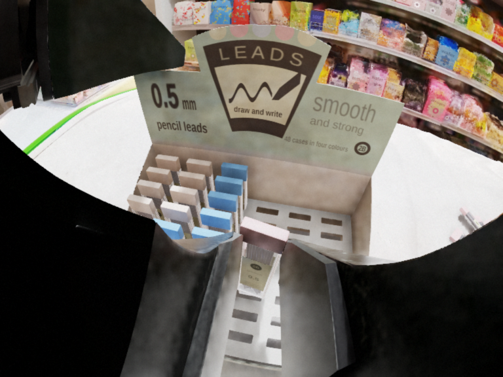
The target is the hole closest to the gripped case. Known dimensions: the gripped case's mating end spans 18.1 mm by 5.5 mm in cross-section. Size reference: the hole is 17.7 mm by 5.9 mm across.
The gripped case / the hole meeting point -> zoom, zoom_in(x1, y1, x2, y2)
zoom_in(220, 220, 320, 320)
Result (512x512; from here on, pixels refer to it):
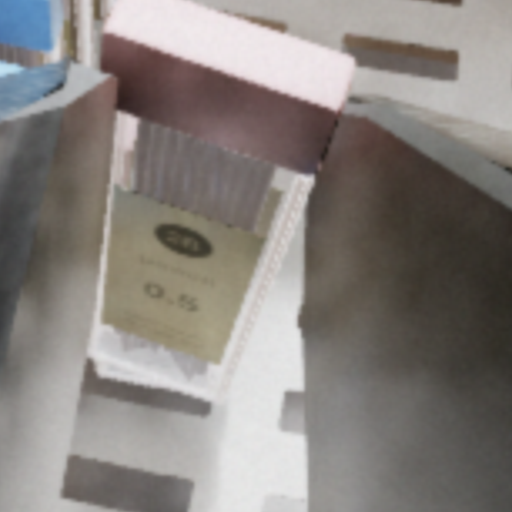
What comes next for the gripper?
Swing the gripped case's top 3° to the left, pivoting on its lower end. Turn it 8° anticlockwise, as seen from its top. Move the gripped case 1.8 mm to the left and 1.6 mm toward the viewer. Then guide it straight in.
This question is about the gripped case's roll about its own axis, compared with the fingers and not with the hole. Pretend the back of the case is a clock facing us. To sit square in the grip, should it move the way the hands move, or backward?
It should move backward, 15°.
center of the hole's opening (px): [143, 383]
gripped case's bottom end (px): [159, 363]
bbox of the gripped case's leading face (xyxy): [82, 318, 235, 407]
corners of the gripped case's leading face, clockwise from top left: [98, 318], [235, 368], [221, 407], [82, 356]
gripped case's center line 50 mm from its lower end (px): [199, 186]
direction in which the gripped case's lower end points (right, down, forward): [-0.07, 0.67, 0.74]
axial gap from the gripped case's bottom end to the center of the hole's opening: 3.6 mm
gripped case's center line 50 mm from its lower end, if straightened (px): [169, 173]
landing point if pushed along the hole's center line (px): [158, 372]
